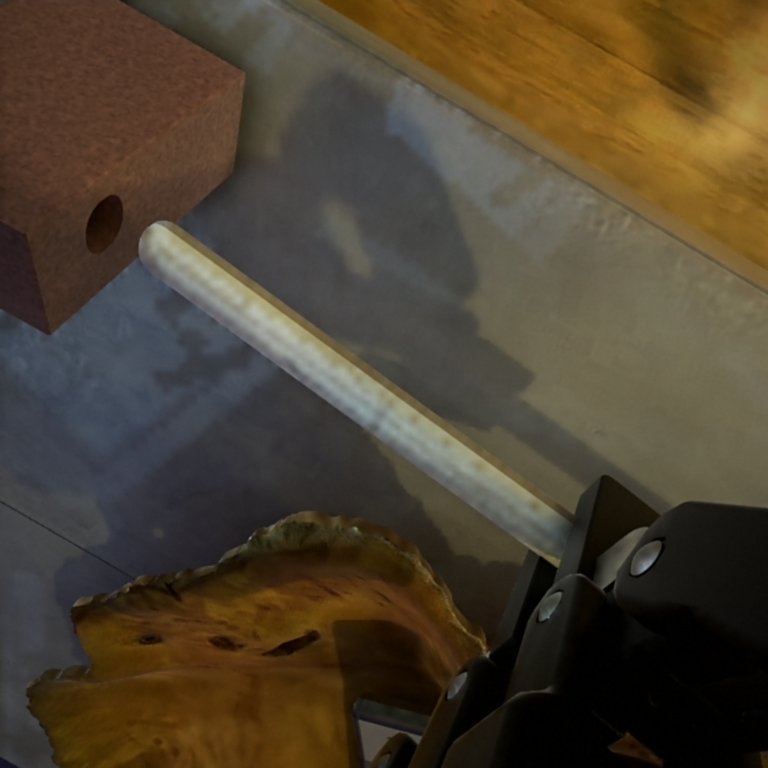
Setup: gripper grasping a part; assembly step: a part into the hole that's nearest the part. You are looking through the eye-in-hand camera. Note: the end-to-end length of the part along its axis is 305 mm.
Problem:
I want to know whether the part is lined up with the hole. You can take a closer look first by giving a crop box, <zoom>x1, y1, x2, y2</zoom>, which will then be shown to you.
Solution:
<zoom>0, 60, 290, 350</zoom>
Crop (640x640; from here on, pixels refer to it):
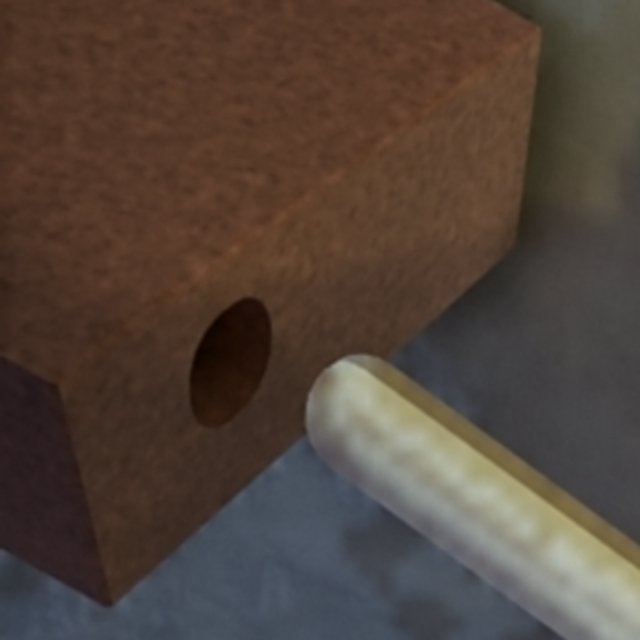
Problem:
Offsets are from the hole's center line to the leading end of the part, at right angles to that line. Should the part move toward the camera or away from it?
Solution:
away
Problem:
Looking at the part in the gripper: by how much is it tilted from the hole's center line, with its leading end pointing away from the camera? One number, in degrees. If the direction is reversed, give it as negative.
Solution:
2
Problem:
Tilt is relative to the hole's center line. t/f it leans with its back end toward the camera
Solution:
true
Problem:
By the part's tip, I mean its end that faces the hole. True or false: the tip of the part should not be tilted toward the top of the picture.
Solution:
True
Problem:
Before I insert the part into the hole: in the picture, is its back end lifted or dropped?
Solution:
Dropped
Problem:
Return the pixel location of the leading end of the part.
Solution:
(324,391)
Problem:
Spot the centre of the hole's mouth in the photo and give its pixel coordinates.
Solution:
(231,364)
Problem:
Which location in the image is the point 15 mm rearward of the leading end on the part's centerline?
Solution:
(466,491)
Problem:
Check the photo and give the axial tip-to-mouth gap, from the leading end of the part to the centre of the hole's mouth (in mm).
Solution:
11.1
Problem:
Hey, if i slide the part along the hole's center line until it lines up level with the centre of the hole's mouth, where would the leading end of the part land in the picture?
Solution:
(211,326)
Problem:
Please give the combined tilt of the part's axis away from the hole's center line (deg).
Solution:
6
